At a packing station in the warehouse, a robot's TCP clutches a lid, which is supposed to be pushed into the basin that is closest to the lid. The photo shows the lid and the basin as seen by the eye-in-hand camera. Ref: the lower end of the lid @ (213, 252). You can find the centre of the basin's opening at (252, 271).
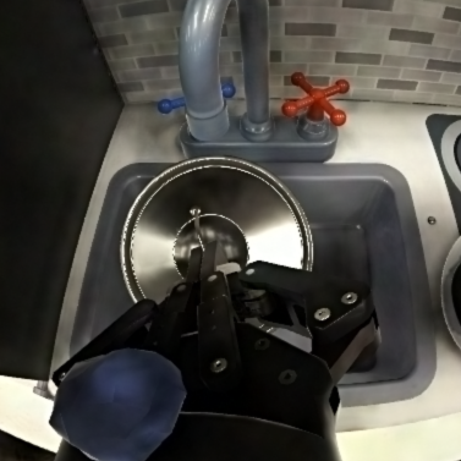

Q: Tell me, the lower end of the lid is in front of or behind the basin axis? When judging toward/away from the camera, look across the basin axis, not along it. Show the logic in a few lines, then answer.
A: Leading end at (213, 252), basin at (252, 271)
Gap along the axis ≈ 31.0 mm
Pushed straight in, it lands at (220, 268)
Its miss has a component of 11.9 px away from the viewer
Scale that way ≈ 1.35 px/mm
Offset = 11.9 / 1.35 = 8.8 mm
=> Behind

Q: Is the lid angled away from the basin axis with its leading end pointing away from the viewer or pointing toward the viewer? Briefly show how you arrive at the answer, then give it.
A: Leading end at (213, 252)
10 mm back along its center line: (210, 252)
If it were straight, that would be at (211, 246)
The difference has a component of 5.3 px toward the viewer
At about 1.55 px/mm, that's 5.3 / 1.55 = 3.4 mm
Its top leans asin(3.4 / 10) = 20° that way, so its leading end points away from the viewer
=> Away

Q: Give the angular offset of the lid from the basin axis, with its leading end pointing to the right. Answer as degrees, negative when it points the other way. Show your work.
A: Leading end at (213, 252)
10 mm back along its center line: (210, 252)
If it were straight, that would be at (211, 246)
The difference has a component of 2.5 px to the left
At about 1.69 px/mm, that's 2.5 / 1.69 = 1.5 mm
Its top leans asin(1.5 / 10) = 9° that way, so its leading end points to the right
=> 9

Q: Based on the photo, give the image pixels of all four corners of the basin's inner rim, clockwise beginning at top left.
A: (125, 175), (391, 177), (418, 376), (84, 362)

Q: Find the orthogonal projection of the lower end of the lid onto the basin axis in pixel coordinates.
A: (250, 256)
